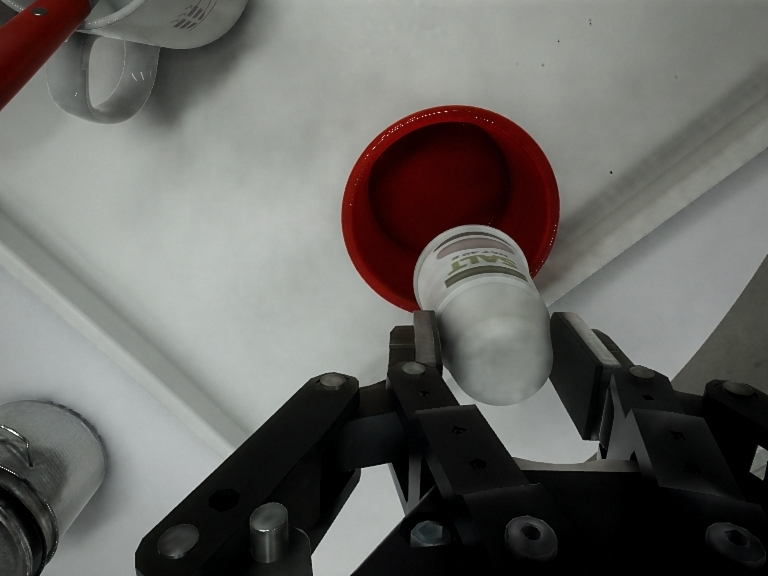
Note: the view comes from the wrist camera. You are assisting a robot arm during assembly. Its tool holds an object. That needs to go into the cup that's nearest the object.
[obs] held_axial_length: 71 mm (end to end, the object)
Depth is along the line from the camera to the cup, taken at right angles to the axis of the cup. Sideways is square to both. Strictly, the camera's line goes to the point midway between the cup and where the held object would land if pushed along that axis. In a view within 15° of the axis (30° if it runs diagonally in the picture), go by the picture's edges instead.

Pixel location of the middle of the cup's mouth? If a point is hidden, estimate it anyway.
[449, 219]

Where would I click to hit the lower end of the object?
[470, 279]

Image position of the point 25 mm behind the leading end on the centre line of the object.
[479, 304]

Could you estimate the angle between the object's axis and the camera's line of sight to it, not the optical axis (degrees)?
22

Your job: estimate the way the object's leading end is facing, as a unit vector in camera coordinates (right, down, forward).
[0.02, -0.36, 0.93]

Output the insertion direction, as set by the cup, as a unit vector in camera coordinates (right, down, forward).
[0.03, -0.35, 0.94]

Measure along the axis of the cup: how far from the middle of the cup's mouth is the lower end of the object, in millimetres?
Unclear when looking along the axis: about 12 to 36 mm. A look from the side would help.

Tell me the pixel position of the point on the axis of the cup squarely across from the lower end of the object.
[453, 230]

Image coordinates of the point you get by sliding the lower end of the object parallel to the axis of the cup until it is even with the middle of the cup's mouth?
[464, 264]

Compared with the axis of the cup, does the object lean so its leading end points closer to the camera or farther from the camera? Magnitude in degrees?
1 degree closer

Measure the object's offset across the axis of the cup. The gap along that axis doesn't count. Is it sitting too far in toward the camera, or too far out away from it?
Too far out away from it

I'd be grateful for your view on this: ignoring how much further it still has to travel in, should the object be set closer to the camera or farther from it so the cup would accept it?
closer
